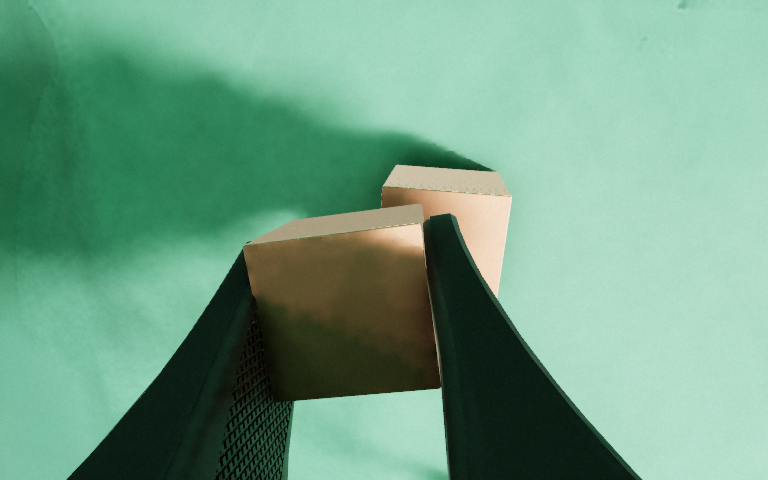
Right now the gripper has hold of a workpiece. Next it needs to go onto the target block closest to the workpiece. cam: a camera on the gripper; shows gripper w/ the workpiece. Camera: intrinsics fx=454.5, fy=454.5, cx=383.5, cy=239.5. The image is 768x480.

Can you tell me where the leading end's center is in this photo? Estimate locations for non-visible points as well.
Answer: x=365, y=273

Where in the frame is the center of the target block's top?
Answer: x=440, y=249

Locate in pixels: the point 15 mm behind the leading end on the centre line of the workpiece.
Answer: x=355, y=292

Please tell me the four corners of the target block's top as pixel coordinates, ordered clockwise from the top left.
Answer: x=381, y=185, x=513, y=195, x=496, y=309, x=375, y=297

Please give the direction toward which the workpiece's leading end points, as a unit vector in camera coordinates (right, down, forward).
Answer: [0.09, -0.19, 0.98]

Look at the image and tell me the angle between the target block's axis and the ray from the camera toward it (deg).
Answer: 20.6

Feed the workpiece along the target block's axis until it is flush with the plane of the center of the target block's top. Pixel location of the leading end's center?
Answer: x=371, y=259

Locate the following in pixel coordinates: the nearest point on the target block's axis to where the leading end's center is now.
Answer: x=439, y=263

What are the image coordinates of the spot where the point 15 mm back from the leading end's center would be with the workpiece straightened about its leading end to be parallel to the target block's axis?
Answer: x=352, y=302

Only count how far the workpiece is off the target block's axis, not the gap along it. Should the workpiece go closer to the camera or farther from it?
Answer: Closer

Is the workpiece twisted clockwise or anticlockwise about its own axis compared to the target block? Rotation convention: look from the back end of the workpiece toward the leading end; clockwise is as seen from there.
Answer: Anticlockwise

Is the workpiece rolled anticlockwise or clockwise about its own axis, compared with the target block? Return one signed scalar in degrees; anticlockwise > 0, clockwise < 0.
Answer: 11.9

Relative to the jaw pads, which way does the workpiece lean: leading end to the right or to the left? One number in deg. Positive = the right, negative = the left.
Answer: 0.3

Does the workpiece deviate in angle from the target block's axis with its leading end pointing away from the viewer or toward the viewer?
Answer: Away

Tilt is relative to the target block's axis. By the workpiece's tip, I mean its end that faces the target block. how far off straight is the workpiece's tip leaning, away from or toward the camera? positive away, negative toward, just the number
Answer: +8.9°

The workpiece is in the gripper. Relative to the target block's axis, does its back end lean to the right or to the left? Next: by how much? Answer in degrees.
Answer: 0.6° right
